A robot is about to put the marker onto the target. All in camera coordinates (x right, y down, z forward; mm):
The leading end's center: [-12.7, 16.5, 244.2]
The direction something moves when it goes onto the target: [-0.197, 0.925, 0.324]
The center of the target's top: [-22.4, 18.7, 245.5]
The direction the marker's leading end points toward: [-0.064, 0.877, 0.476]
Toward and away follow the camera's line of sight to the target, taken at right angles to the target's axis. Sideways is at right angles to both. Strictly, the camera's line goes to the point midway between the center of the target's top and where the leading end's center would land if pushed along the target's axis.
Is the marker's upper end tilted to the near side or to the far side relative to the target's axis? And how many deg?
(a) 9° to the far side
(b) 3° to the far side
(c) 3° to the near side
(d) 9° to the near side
d

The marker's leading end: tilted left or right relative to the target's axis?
right

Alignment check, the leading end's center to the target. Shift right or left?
left

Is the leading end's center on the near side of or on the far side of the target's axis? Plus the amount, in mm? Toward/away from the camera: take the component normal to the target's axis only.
near side, 0.4 mm
